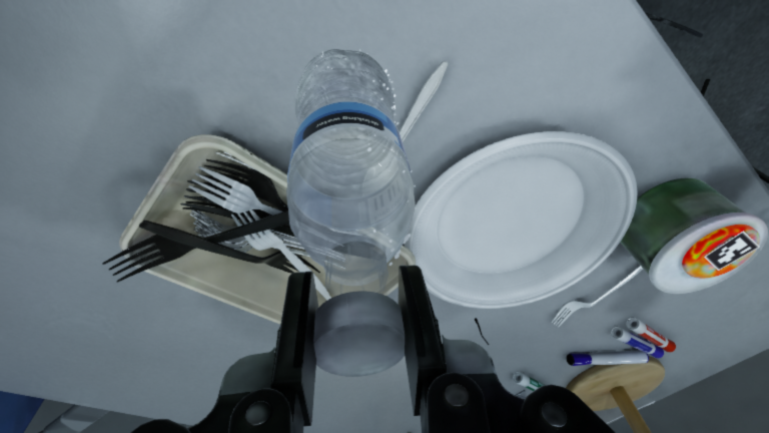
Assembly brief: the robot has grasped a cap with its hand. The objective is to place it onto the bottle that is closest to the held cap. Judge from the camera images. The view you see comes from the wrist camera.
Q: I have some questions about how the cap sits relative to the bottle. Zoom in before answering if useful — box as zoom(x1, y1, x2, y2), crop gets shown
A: zoom(280, 200, 450, 370)
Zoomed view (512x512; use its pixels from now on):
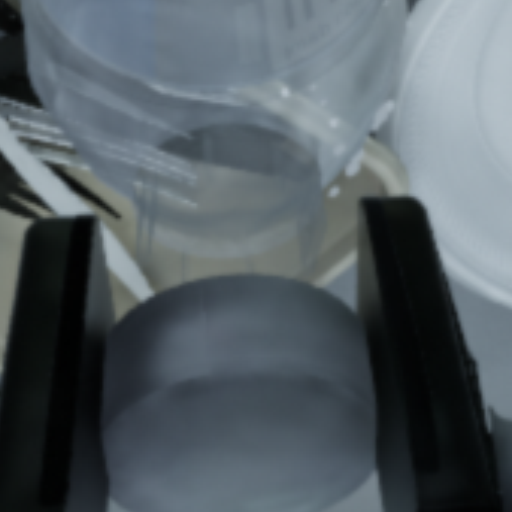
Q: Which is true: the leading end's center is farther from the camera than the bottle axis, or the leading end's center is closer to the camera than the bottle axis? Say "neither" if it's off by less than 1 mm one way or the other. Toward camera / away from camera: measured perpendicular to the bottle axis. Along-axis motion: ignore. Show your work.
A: Leading end at (235, 359), bottle at (230, 245)
Gap along the axis ≈ 20.9 mm
Pushed straight on, it lands at (226, 216)
Its miss has a component of 29.2 px closer to the camera
Scale that way ≈ 5.55 px/mm
Offset = 29.2 / 5.55 = 5.3 mm
Answer: closer
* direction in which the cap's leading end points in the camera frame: [-0.11, -0.63, 0.77]
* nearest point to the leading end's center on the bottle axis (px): (239, 388)
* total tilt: 0 degrees
